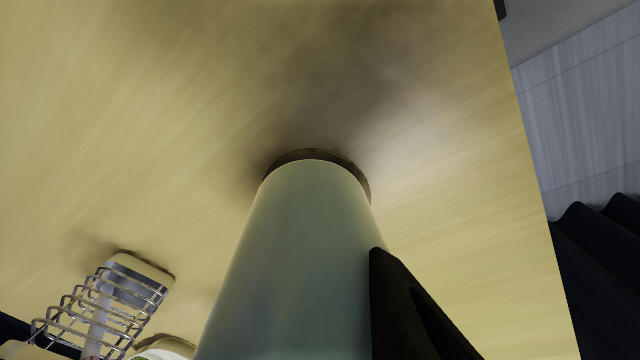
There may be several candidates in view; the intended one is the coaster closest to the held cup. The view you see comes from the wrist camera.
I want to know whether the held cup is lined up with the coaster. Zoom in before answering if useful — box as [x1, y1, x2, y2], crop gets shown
[130, 50, 440, 360]
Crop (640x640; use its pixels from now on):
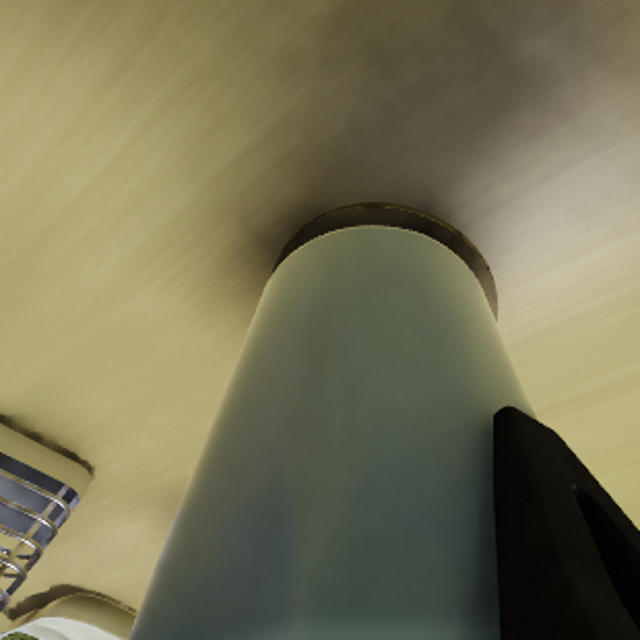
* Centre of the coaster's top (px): (381, 313)
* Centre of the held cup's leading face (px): (374, 323)
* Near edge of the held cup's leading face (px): (396, 224)
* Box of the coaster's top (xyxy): [269, 206, 498, 394]
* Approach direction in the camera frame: [0.11, -0.51, 0.85]
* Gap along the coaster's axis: 13.1 mm
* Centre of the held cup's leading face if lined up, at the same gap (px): (376, 334)
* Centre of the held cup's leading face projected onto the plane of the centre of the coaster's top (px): (379, 302)
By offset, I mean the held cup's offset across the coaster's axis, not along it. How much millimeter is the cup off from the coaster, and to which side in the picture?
1.6 mm to the left
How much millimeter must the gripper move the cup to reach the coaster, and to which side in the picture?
1.6 mm to the right
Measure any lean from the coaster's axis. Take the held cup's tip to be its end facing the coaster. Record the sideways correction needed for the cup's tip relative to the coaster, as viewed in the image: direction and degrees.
Right, 9°
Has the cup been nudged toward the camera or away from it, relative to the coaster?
Toward it
